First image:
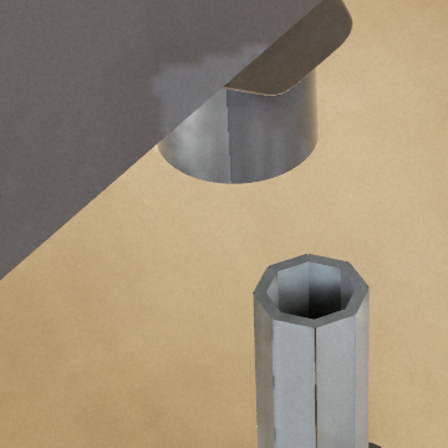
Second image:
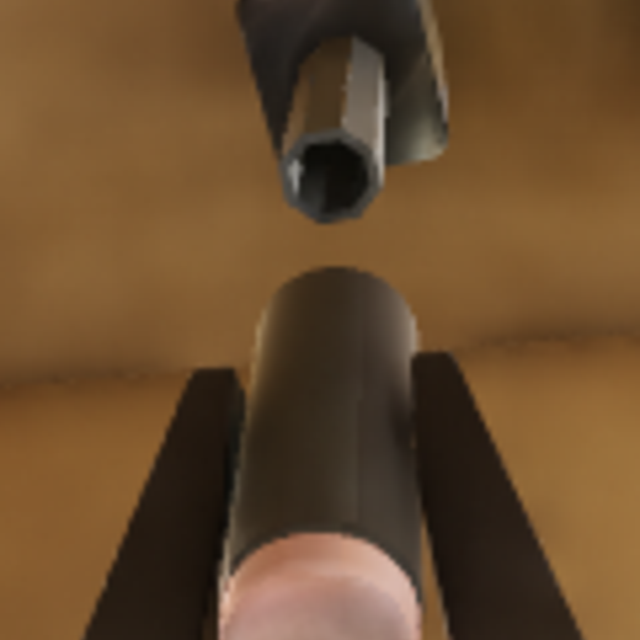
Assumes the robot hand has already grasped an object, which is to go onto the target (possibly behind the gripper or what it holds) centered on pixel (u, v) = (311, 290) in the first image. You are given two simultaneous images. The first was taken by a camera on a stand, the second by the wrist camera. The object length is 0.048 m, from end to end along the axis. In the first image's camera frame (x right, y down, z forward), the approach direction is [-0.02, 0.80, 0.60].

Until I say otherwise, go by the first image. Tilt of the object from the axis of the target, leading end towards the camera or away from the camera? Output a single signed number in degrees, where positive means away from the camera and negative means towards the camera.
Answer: 1

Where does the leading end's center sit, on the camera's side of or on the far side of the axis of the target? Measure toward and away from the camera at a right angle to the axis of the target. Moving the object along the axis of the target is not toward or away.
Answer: Camera's side

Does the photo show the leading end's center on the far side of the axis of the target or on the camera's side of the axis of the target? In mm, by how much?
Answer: 4.1 mm to the camera's side

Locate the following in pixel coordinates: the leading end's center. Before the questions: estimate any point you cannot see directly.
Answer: (237, 132)

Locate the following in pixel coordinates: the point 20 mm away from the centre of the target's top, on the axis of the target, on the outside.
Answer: (309, 146)

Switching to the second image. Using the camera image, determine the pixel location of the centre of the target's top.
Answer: (329, 177)

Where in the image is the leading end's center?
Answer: (337, 338)

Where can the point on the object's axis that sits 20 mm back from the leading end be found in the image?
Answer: (330, 444)

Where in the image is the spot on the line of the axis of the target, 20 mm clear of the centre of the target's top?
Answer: (321, 246)

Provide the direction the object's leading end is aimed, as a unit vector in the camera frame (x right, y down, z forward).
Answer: [0.04, -0.35, 0.94]

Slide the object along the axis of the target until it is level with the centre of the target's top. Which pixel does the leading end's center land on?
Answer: (346, 239)

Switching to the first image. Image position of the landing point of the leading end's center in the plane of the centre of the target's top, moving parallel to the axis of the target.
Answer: (243, 315)

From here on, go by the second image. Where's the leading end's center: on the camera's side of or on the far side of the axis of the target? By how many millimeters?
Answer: 8.1 mm to the far side
